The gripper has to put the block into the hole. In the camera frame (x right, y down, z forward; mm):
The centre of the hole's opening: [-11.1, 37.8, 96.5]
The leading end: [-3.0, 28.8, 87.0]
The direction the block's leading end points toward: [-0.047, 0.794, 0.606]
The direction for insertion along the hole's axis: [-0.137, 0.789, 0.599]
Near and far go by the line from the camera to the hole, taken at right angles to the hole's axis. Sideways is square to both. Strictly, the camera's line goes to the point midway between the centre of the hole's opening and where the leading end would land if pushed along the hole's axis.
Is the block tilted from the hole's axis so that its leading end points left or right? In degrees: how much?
Right, 5°
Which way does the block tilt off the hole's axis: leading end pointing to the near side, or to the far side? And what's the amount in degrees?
0°
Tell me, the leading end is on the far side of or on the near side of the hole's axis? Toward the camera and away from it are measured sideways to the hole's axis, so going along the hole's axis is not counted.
Near side
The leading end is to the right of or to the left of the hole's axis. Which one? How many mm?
Right, 6.4 mm
